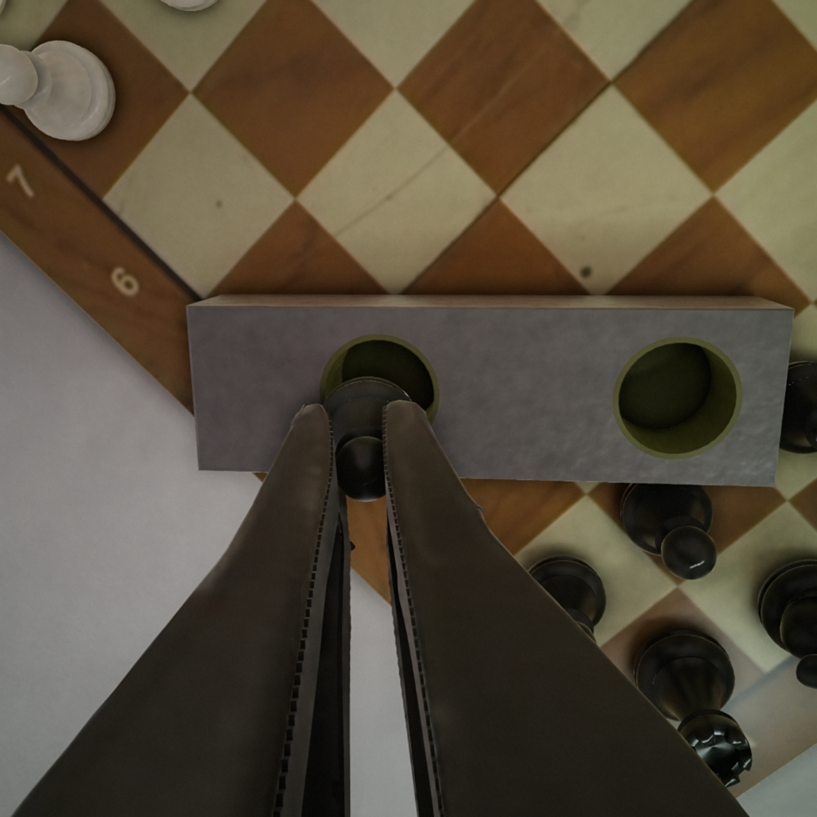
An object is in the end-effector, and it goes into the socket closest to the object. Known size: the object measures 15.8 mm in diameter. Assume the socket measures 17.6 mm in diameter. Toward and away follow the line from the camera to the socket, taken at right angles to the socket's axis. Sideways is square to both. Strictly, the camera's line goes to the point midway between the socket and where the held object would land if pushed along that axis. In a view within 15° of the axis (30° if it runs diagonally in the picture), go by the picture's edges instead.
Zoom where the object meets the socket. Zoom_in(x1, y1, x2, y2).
zoom_in(220, 270, 460, 510)
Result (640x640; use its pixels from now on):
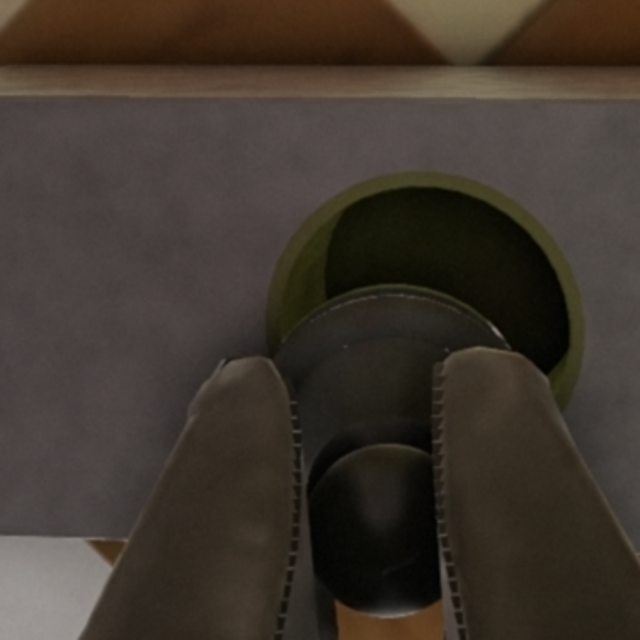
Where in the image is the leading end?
(394, 413)
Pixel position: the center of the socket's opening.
(423, 331)
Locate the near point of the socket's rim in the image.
(499, 208)
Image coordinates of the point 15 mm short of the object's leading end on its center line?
(390, 498)
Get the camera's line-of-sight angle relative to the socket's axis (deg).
15
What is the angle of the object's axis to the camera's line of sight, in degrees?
17
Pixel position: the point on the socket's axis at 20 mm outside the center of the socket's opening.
(367, 419)
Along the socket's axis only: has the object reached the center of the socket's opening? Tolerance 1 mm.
No
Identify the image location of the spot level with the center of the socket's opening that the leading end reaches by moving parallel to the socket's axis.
(407, 391)
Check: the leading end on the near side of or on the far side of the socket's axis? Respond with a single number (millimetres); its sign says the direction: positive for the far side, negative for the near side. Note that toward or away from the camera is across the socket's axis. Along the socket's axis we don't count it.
3.8
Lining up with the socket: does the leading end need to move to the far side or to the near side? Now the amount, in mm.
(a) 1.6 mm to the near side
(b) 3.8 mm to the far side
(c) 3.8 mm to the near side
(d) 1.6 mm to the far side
c
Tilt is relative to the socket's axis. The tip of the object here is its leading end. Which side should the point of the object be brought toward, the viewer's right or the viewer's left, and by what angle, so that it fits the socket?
The viewer's right, 8°
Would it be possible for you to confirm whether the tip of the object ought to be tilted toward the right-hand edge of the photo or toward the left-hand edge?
It ought to be tilted toward the right-hand edge.
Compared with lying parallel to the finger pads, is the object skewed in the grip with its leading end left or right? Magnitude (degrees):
1° right
